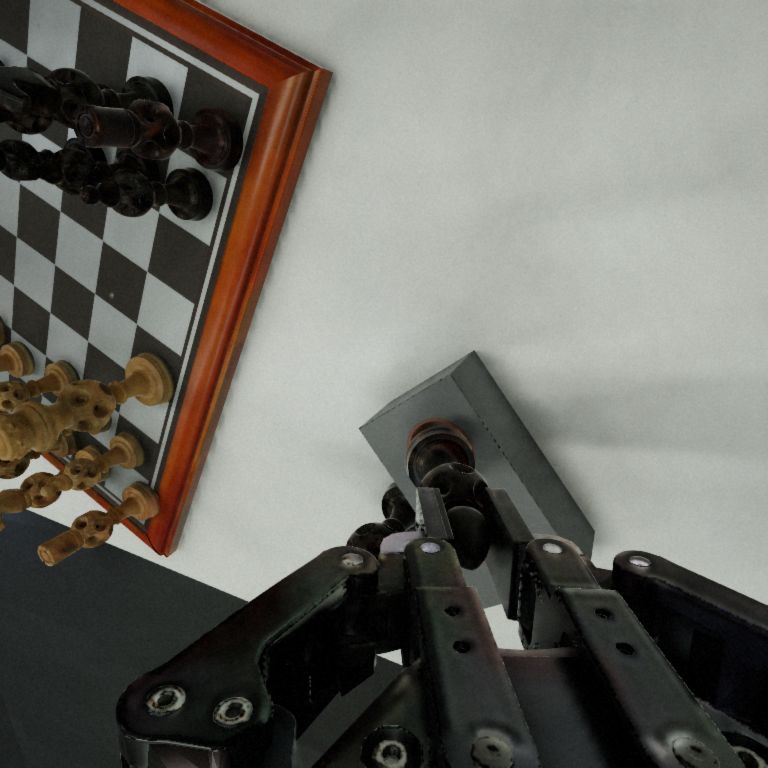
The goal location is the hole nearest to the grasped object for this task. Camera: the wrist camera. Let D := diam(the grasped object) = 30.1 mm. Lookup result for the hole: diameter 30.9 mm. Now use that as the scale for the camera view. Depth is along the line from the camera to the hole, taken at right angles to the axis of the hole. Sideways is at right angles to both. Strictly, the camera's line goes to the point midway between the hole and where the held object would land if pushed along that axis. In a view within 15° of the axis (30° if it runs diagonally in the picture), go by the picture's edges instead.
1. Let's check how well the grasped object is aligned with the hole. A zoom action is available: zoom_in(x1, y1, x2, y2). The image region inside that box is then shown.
zoom_in(240, 340, 620, 720)
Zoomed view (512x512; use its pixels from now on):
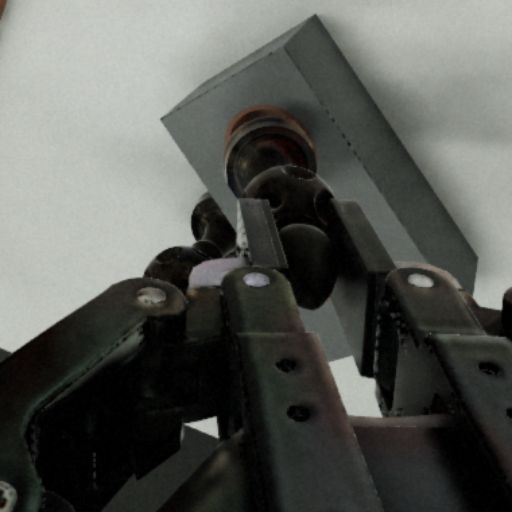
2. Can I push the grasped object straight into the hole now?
Not yet. Swing the grasped object's tail end 16° to the left and 23° away from the viewer, pivoting on its leading end. Shift the grasped object 0.17 cm to the left and 0.80 cm away from the viewer. Then slide it straight in.
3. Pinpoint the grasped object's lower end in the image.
(268, 160)
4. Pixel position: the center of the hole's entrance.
(269, 150)
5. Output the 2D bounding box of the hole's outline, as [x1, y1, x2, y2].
[229, 109, 312, 189]
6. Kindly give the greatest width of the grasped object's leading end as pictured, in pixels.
93 px
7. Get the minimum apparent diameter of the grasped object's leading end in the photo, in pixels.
88 px
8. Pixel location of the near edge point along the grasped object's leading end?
(291, 121)
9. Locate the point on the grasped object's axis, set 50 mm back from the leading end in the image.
(292, 222)
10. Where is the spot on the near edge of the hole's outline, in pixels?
(292, 119)
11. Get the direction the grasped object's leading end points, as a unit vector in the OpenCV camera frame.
[-0.02, -0.17, 0.99]
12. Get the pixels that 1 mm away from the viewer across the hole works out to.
2.4
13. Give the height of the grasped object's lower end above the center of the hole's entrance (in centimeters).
1.82 cm
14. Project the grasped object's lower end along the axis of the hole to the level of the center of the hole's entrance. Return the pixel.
(285, 137)
